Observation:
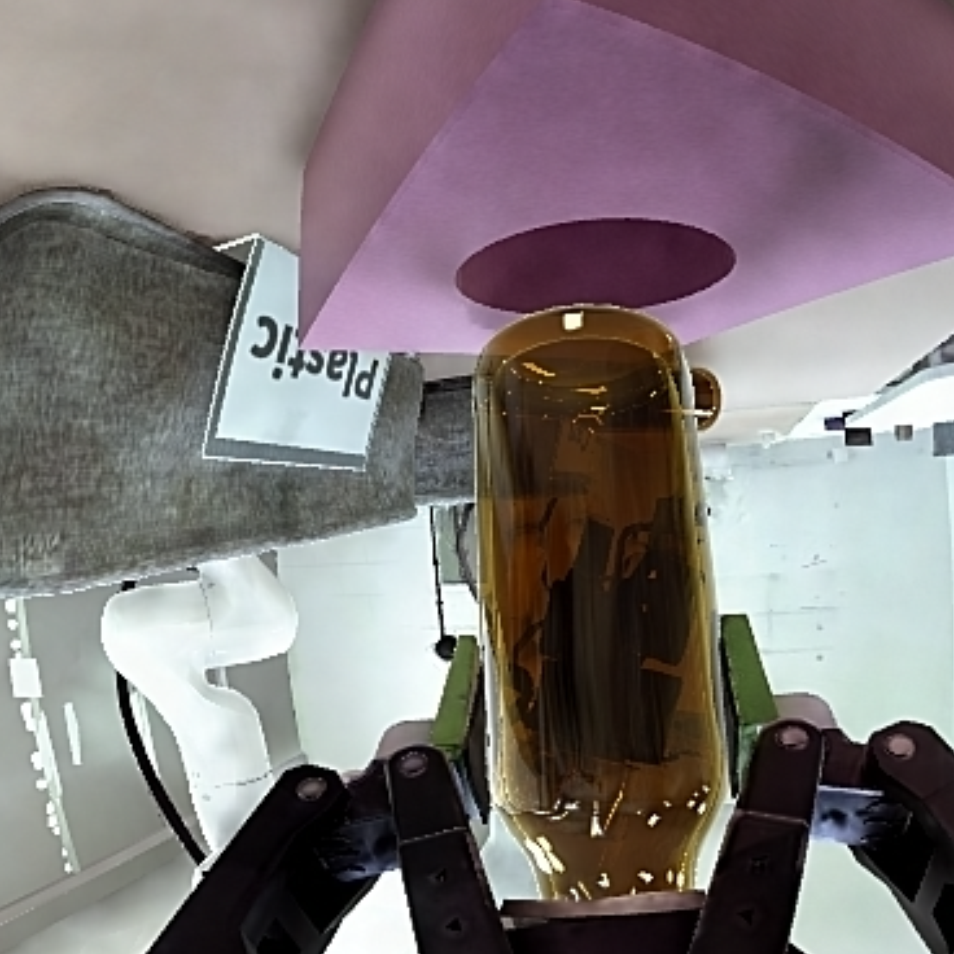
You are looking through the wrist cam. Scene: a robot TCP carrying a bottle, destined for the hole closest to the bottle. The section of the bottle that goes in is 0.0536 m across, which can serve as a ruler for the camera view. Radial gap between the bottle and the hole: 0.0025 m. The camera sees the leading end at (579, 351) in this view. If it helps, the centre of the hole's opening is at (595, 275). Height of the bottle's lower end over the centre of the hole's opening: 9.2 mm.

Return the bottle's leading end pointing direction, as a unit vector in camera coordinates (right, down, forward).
[-0.07, -0.96, 0.28]
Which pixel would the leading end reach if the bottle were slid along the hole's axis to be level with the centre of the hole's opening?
(576, 316)
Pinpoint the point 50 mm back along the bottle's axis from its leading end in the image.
(594, 548)
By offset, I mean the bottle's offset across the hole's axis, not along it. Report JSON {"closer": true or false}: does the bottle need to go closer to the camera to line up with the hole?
{"closer": true}
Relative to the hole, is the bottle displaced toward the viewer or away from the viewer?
Away from the viewer
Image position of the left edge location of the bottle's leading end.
(483, 360)
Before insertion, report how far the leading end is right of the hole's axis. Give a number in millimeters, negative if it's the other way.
-5.2
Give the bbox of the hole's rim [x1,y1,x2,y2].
[456, 218, 735, 315]
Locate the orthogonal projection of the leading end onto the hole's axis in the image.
(599, 316)
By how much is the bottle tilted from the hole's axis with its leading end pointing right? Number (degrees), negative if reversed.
0.0
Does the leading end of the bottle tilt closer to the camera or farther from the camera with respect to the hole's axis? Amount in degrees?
Farther, 15.3°
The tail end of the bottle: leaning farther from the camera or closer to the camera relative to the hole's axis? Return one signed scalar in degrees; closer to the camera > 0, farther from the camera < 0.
15.3
